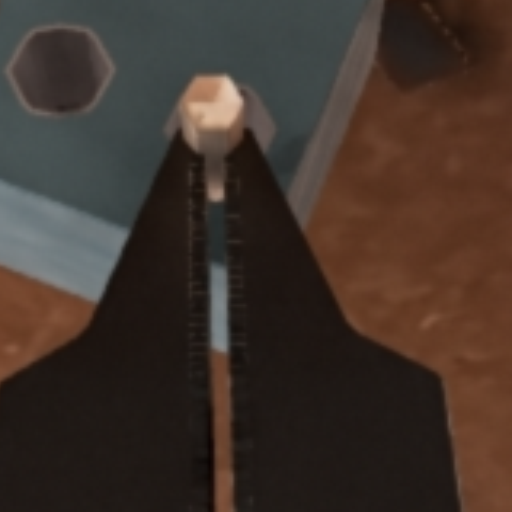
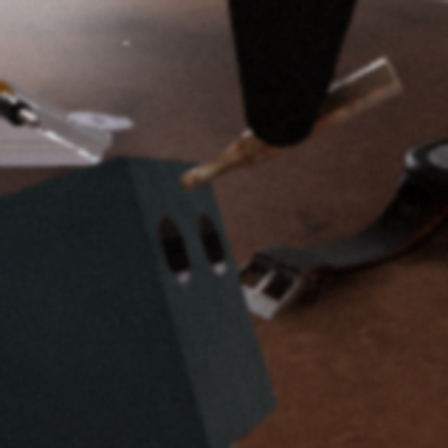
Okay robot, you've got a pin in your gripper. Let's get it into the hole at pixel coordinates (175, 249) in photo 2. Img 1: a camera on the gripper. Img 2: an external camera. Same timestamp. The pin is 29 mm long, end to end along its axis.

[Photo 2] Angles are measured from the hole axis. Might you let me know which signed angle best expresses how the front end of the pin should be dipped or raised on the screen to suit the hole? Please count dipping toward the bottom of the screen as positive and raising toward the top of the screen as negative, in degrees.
-9°

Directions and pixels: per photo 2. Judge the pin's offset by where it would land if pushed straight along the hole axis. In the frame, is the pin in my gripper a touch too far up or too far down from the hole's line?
up

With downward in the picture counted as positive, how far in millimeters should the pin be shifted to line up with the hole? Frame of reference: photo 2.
+7.4 mm

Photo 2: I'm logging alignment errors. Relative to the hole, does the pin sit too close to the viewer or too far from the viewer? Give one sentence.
It sits too close to the viewer.

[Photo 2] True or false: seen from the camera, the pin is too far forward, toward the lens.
True

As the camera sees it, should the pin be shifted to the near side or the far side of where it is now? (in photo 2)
the far side

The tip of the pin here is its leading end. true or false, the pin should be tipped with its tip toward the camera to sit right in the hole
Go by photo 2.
true
